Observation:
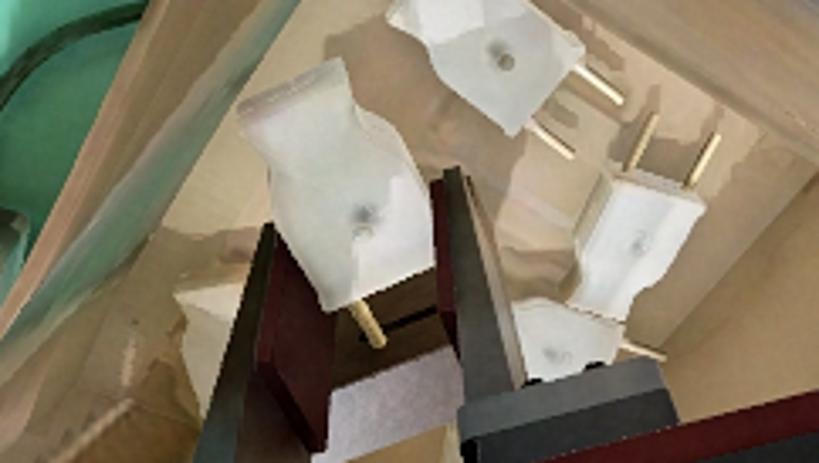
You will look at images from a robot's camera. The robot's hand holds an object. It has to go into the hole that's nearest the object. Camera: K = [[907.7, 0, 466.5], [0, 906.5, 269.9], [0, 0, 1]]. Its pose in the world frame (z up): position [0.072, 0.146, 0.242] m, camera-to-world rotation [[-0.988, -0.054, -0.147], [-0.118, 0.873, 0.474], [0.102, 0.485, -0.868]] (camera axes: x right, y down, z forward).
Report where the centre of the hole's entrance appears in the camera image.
(406, 320)

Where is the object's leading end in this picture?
(421, 325)

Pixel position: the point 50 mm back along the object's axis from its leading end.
(313, 139)

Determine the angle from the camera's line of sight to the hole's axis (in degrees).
60°

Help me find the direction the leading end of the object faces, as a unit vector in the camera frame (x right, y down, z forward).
[0.35, 0.70, 0.62]

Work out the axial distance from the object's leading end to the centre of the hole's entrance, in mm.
1.3 mm

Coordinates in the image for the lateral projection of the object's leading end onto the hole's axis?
(404, 315)

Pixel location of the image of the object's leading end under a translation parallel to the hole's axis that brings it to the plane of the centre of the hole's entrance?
(424, 329)

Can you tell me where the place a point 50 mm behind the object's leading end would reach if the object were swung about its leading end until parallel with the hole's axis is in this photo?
(314, 120)

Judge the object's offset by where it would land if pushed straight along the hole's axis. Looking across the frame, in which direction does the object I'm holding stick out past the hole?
To the right.

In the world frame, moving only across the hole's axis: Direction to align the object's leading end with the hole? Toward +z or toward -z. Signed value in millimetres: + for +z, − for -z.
-6.3

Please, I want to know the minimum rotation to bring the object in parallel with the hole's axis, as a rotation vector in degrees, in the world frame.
[8, 5, 0]

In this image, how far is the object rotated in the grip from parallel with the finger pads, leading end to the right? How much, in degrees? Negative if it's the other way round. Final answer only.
4

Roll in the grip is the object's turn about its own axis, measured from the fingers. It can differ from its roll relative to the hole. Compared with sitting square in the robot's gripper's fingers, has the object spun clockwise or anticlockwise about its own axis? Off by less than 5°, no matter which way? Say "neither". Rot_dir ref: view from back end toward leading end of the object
anticlockwise

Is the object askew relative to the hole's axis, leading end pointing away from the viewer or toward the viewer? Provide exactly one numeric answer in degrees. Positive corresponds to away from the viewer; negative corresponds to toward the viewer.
9

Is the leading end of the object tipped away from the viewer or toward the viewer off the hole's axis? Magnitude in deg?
away, 9°

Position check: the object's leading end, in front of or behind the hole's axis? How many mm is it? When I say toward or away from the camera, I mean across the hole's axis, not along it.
in front, 6.9 mm

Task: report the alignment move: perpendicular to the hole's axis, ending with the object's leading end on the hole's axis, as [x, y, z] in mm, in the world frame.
[3.2, 1.8, -6.3]

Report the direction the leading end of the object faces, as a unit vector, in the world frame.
[-0.48, 0.86, -0.17]
